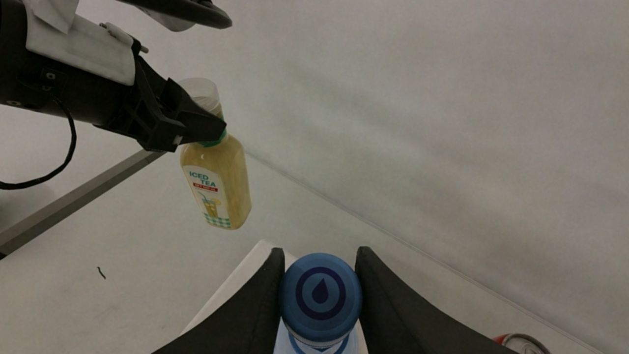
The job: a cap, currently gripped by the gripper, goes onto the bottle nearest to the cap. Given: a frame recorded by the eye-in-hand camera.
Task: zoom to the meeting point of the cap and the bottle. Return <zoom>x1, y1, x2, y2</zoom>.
<zoom>240, 224, 370, 354</zoom>
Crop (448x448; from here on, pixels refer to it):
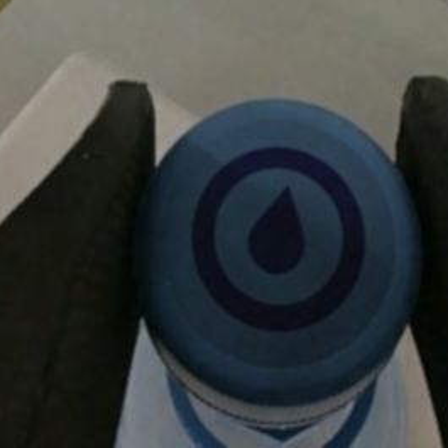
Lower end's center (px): [273, 266]
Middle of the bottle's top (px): [277, 336]
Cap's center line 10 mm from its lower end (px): [277, 242]
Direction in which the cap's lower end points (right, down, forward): [-0.02, 0.63, 0.77]
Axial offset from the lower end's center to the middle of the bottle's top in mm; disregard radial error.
Hard to tell when looking along the axis: about 28 to 44 mm. A look from the side would settle it.
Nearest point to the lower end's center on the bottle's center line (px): [297, 274]
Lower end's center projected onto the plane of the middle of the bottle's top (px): [258, 329]
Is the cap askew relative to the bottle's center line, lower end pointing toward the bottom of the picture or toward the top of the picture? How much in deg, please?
1° up
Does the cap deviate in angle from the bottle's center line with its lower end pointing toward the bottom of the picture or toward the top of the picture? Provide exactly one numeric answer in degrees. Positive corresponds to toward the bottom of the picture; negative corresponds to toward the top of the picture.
-1
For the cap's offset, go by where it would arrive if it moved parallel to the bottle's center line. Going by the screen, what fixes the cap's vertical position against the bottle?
Bring it lower
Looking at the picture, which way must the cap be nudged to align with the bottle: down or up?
Down
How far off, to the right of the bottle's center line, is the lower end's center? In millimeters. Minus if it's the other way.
-2.8
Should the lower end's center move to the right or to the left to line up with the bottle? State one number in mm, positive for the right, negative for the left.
2.8
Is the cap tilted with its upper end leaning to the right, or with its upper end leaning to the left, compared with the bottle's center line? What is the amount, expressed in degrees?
2° left
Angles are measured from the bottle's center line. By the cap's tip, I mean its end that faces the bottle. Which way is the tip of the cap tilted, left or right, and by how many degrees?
Right, 2 degrees
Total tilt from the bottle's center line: 2°
